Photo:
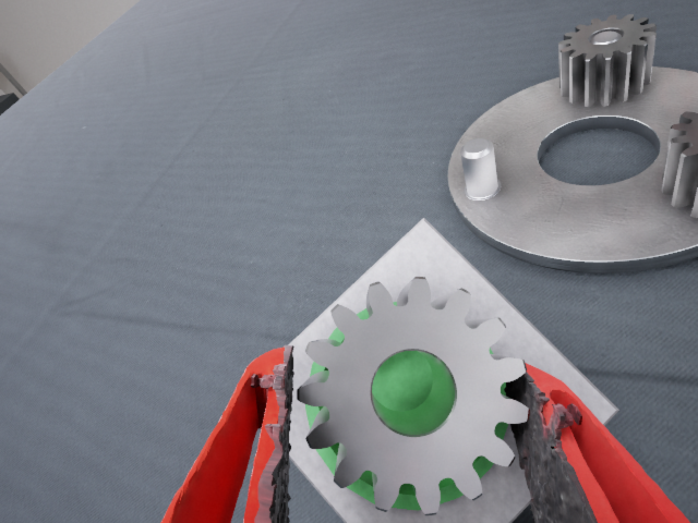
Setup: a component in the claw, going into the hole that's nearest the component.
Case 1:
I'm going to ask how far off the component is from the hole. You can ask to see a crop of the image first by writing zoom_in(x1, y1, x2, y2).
zoom_in(190, 133, 580, 523)
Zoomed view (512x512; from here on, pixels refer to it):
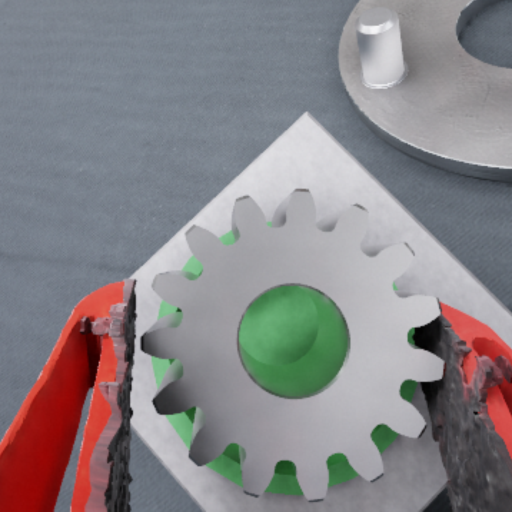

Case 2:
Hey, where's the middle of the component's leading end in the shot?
(276, 321)

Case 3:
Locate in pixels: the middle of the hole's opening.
(283, 352)

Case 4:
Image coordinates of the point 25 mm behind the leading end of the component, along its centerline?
(292, 339)

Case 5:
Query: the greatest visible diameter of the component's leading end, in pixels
242 px

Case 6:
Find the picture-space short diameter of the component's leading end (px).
234 px

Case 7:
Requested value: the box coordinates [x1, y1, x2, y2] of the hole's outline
[168, 237, 399, 475]

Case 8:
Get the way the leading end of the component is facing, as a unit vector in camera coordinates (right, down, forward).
[0.02, 0.15, 0.99]

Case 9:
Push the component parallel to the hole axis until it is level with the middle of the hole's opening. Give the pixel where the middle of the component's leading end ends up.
(273, 318)

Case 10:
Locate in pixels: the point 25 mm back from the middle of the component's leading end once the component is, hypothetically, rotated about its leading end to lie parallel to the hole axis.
(288, 334)

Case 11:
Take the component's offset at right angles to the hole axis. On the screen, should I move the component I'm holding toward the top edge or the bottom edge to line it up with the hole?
bottom

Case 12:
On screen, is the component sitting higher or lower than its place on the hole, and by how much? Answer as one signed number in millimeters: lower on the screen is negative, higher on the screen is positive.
+6.2 mm

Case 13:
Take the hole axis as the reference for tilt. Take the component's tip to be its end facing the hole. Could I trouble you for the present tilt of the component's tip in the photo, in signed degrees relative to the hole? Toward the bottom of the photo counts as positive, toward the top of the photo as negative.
-2°

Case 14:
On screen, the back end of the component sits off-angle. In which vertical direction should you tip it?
Up

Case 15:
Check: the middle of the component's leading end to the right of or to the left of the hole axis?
left

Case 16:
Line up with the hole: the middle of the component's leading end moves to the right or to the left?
right

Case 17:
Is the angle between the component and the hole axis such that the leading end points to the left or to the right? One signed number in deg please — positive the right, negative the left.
-1
